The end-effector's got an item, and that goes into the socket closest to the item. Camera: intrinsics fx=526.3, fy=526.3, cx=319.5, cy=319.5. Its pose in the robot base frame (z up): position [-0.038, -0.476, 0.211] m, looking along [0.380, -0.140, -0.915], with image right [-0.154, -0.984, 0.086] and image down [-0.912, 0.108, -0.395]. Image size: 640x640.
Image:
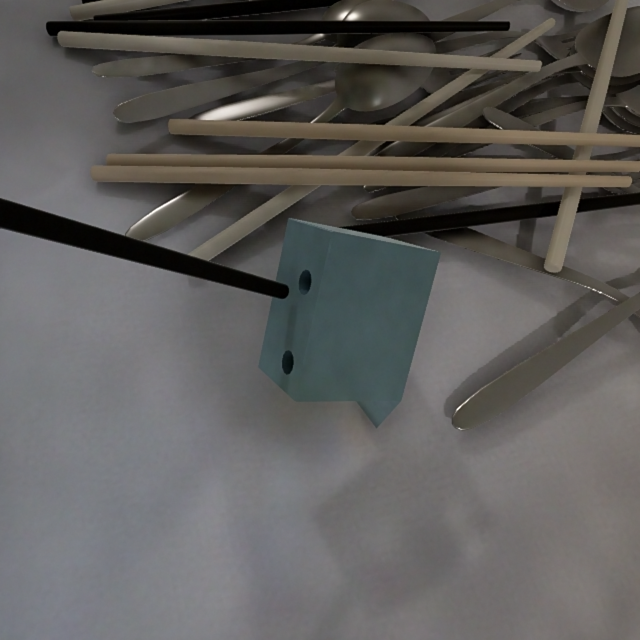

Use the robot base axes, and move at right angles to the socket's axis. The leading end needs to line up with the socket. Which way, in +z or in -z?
+z

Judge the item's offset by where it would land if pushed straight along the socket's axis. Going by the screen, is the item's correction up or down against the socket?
The correction is up on the screen.

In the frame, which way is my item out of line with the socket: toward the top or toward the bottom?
bottom

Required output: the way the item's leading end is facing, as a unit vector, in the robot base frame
[-0.03, -0.79, -0.61]

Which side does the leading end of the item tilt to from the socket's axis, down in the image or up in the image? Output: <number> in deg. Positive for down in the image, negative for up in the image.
7.2

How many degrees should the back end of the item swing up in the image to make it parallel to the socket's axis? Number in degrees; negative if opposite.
-7.2

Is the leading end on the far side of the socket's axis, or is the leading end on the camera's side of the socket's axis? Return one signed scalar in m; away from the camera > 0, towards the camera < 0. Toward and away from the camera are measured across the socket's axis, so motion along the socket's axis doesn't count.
0.005

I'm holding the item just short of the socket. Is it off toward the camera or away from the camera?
It's off away from the camera.

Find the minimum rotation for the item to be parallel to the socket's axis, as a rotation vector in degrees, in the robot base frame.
[-12, -1, 1]

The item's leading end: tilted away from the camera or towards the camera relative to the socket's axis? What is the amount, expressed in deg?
away, 9.3 degrees

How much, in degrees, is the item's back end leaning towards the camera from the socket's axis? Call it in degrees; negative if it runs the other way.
9.3

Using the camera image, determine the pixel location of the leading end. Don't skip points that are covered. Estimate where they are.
(285, 292)

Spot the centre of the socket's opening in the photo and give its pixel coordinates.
(304, 282)

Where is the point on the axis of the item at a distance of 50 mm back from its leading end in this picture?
(116, 245)

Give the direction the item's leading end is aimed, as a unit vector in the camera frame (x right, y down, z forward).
[0.73, 0.18, 0.66]

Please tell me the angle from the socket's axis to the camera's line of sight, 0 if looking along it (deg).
60.2 degrees

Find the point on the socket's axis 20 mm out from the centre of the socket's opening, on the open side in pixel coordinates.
(239, 273)

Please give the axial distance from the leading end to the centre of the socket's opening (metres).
0.003 m

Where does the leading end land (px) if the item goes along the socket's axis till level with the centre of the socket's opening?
(295, 293)

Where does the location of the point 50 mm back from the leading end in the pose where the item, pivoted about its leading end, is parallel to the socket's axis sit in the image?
(102, 271)

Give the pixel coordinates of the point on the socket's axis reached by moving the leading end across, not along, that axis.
(295, 281)
